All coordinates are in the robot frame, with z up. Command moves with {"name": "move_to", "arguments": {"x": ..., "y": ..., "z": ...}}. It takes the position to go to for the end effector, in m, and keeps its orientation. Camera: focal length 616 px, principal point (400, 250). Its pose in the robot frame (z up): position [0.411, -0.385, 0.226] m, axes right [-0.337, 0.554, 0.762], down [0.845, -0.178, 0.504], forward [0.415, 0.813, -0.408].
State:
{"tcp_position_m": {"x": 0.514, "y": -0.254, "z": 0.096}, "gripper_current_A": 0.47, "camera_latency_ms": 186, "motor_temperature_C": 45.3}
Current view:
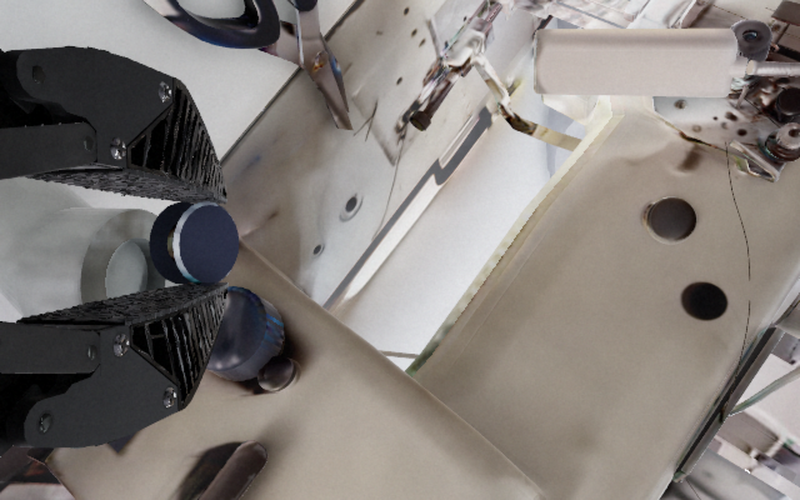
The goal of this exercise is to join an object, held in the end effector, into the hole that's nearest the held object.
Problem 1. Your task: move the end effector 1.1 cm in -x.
{"name": "move_to", "arguments": {"x": 0.503, "y": -0.254, "z": 0.096}}
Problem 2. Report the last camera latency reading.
186 ms
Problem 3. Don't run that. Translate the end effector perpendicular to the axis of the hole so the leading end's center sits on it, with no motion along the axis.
{"name": "move_to", "arguments": {"x": 0.525, "y": -0.254, "z": 0.102}}
